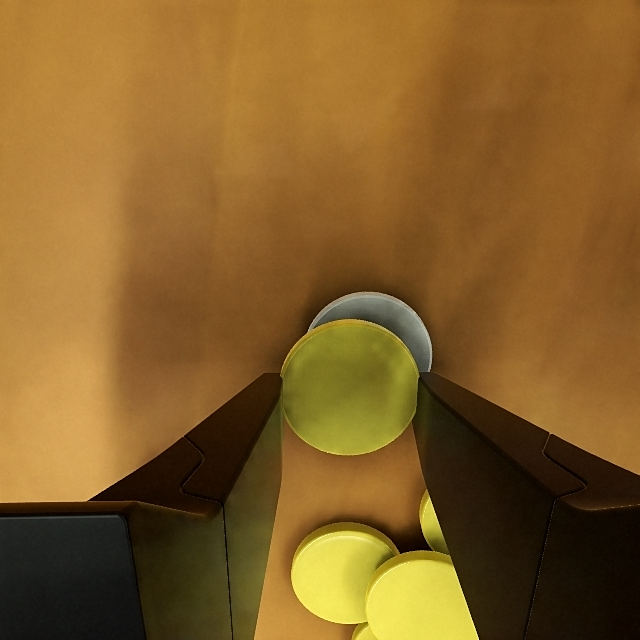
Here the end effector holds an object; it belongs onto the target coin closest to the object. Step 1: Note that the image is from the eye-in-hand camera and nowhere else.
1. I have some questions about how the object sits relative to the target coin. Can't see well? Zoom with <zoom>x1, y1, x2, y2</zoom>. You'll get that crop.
<zoom>160, 200, 460, 500</zoom>
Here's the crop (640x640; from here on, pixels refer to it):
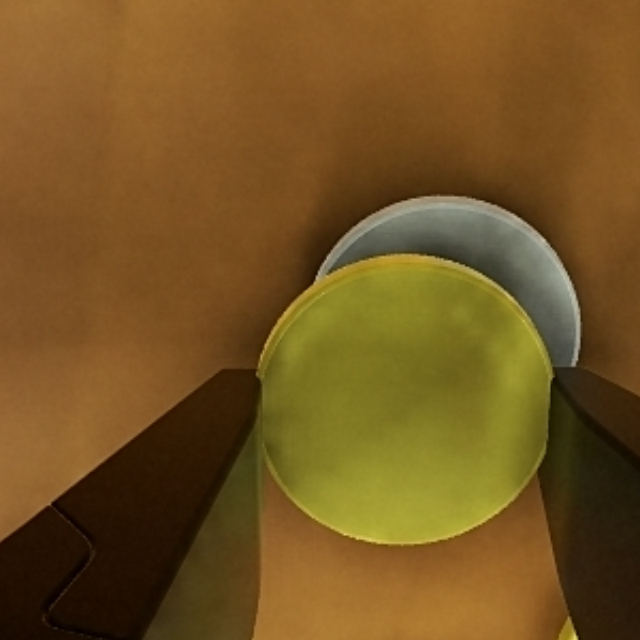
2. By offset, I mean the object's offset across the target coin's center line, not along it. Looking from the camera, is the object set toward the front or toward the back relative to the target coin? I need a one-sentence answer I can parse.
It is set toward the back.
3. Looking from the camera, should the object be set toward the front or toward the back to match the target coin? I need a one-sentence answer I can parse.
It should be set toward the front.
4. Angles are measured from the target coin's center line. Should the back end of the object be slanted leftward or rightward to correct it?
It should be slanted leftward.
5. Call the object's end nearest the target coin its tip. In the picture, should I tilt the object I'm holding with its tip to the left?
No
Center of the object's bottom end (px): (402, 395)
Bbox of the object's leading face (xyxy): [254, 253, 548, 527]
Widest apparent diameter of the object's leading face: 295 px
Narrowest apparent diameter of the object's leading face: 272 px
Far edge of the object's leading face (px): (414, 527)
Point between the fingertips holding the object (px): (391, 419)
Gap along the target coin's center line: 9 mm
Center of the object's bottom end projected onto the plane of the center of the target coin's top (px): (401, 363)
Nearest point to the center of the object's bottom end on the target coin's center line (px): (446, 367)
